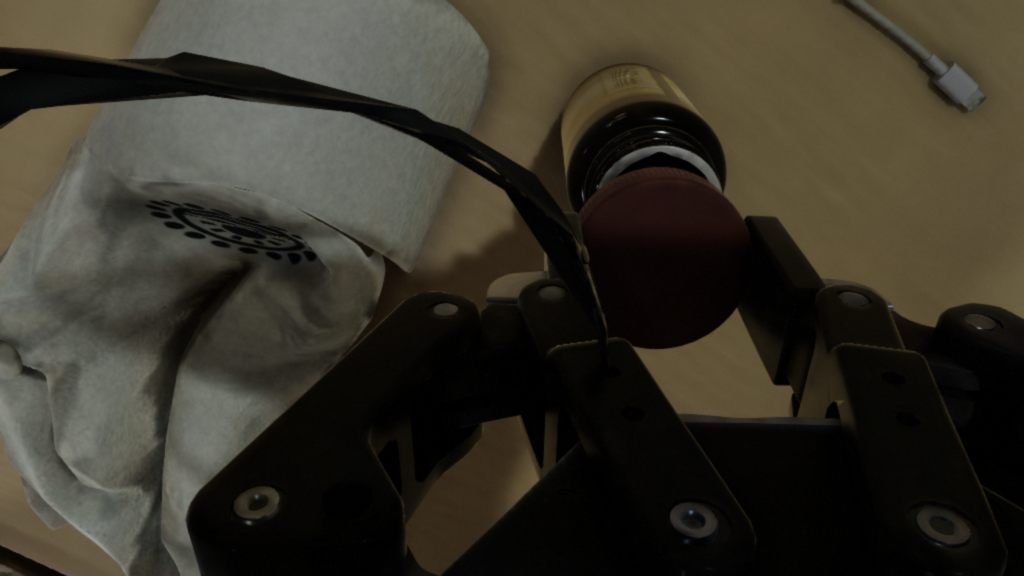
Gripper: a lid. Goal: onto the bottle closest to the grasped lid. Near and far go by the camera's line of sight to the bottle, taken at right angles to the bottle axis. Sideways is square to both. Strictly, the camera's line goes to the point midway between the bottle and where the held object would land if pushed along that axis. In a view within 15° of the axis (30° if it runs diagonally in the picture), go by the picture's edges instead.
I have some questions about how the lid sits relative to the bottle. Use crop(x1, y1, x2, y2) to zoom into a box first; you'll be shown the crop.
crop(480, 90, 810, 420)
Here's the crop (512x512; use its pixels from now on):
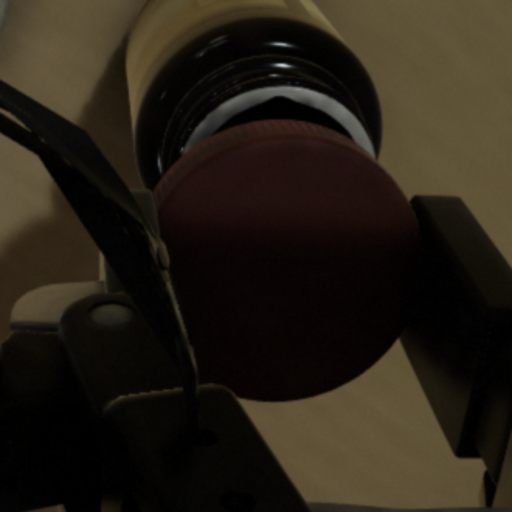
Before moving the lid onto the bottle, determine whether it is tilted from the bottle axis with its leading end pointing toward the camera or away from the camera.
away
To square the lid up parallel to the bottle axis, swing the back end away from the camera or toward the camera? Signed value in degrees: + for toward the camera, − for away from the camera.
-6
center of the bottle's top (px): [275, 185]
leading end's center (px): [269, 253]
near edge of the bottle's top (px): [242, 94]
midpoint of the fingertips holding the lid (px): [268, 250]
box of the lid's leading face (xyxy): [134, 119, 406, 375]
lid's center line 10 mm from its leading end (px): [281, 274]
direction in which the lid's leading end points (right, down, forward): [0.02, -0.36, 0.93]
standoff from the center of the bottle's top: 28.1 mm
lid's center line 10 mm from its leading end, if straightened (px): [279, 281]
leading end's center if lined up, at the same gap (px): [302, 252]
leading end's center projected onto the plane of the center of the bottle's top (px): [247, 186]
